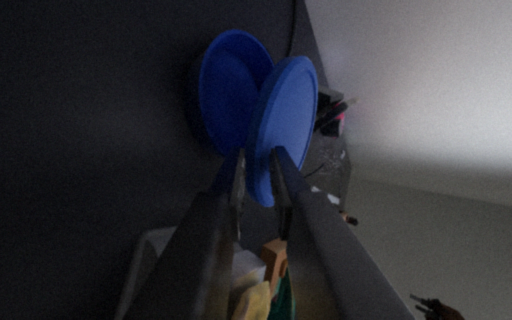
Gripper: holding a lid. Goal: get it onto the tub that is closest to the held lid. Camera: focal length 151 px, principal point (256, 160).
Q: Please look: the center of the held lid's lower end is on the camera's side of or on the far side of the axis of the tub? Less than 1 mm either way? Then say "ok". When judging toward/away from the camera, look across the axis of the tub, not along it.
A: far side
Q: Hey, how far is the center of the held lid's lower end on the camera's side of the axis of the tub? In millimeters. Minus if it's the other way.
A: -4.7
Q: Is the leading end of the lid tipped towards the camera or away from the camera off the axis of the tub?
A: towards
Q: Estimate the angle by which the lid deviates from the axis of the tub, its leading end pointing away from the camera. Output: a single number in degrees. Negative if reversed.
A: -5
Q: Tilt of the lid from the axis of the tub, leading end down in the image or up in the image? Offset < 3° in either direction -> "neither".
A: up
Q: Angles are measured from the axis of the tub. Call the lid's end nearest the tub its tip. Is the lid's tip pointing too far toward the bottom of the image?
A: No
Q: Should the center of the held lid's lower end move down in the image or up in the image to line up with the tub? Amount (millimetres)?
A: 21.8 mm up
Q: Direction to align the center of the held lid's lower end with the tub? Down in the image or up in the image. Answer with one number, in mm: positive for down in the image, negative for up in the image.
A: -21.8
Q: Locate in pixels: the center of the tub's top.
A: (253, 106)
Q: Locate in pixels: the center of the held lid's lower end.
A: (284, 137)
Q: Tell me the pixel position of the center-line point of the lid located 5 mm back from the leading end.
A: (290, 138)
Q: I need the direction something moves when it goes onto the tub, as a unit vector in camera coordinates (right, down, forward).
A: [-0.79, -0.15, 0.59]
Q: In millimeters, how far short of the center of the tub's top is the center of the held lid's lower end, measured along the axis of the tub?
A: 24.8 mm
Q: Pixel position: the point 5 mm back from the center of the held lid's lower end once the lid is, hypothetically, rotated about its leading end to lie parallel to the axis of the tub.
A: (290, 137)
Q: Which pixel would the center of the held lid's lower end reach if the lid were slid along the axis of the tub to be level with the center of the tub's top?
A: (256, 135)
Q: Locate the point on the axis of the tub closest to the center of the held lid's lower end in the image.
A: (282, 104)
